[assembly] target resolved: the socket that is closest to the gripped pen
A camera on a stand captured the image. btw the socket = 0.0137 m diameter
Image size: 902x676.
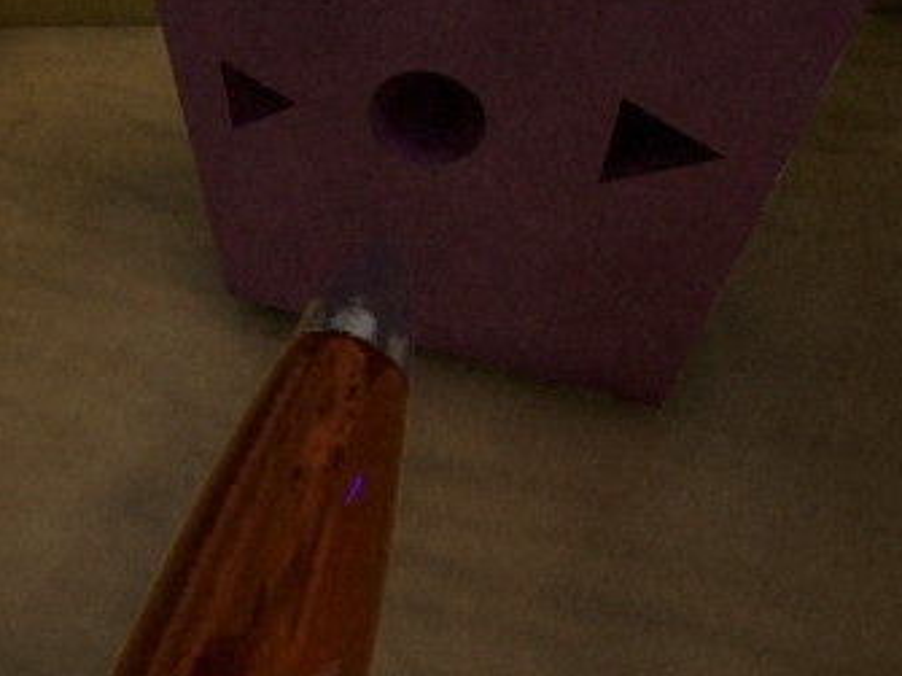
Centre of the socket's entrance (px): (424, 120)
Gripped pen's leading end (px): (386, 249)
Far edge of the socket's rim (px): (409, 161)
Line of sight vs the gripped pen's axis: 43 degrees
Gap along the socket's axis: 22.4 mm
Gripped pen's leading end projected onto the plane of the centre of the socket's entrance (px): (436, 111)
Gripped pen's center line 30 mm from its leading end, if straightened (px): (269, 575)
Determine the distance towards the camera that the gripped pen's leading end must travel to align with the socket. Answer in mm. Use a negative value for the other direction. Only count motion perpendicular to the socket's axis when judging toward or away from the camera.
-1.8
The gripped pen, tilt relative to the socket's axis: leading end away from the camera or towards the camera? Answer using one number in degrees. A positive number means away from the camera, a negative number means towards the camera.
6
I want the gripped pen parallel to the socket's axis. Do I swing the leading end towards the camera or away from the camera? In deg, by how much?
Towards, 6 degrees
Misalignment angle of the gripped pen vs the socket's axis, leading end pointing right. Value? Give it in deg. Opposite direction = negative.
0
